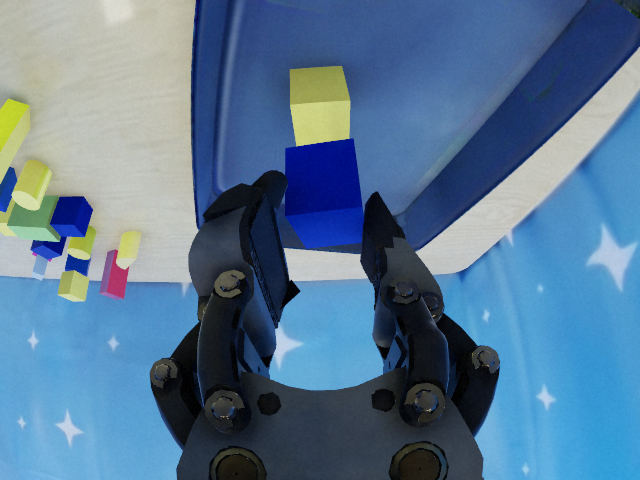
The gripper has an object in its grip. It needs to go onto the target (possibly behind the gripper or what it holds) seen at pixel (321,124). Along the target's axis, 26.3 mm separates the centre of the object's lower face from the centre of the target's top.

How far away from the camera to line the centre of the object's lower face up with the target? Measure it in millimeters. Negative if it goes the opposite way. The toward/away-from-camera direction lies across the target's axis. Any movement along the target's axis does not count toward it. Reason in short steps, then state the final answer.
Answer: Leading end at [326, 167], target at [321, 124]
Gap along the axis ≈ 26.3 mm
Pushed straight on, it lands at [322, 127]
Its miss has a component of 2.5 px further from the camera
Scale that way ≈ 1.49 px/mm
Offset = 2.5 / 1.49 = 1.7 mm
Answer: -1.7

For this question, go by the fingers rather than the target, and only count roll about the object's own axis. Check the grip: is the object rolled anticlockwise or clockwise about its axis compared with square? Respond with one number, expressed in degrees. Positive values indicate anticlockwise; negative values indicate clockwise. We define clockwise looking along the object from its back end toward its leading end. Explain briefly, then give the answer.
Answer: Across its leading end, its midline runs from [295, 171] to [356, 163]
Square in the fingers, that would run from [295, 169] to [356, 165]
So it's rolled about 7° anticlockwise
Answer: 7

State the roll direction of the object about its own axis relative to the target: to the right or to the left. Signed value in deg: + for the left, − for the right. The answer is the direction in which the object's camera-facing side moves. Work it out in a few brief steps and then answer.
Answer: Across its leading end, its midline runs from [295, 171] to [356, 163]
Matched to the target, that would run from [295, 169] to [356, 165]
So it's rolled about 8° to the left
Answer: 8

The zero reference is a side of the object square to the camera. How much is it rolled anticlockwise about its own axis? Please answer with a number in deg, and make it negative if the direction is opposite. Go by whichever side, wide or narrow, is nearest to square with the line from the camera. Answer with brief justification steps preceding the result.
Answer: Across its leading end, its midline runs from [295, 171] to [356, 163]
Square to the camera, that would run from [295, 169] to [356, 165]
So it's rolled about 7° anticlockwise
Answer: 7

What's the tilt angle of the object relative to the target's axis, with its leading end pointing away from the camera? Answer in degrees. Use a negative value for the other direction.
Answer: -6

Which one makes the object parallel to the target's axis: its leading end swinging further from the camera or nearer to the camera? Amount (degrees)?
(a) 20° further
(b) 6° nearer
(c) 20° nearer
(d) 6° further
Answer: d

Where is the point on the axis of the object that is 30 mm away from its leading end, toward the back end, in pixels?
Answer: [330, 230]

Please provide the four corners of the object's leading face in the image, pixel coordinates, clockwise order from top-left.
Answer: [285, 148], [353, 138], [359, 184], [304, 191]

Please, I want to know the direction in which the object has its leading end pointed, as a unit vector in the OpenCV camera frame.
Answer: [-0.05, -0.93, 0.36]

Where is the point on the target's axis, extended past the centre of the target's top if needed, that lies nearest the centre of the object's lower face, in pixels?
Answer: [325, 165]

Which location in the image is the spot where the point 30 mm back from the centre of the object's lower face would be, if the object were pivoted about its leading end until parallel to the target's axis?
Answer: [331, 227]
